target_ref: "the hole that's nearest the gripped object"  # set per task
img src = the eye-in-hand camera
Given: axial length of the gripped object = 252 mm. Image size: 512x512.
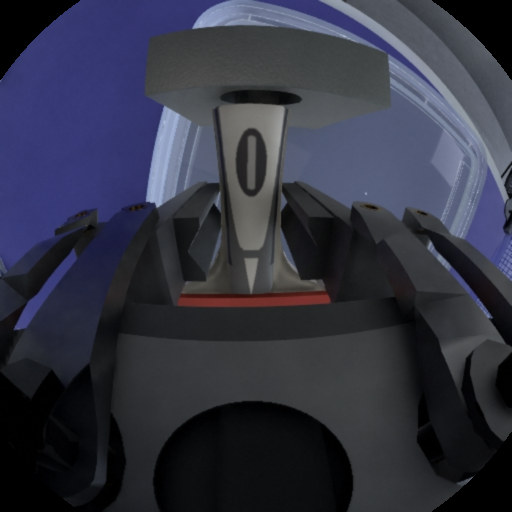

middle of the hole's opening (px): x=261, y=98
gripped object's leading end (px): x=251, y=107
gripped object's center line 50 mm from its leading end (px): x=250, y=210
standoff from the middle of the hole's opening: 4.4 mm
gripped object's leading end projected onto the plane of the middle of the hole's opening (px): x=251, y=99

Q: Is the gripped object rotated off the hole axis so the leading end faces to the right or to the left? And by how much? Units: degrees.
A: 0°

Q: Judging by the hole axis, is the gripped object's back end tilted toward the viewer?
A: no

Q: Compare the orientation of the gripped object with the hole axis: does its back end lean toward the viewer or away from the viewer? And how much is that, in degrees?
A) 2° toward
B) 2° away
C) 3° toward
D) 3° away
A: D

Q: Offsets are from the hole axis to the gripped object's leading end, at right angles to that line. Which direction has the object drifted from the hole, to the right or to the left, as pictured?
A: It has drifted to the left.
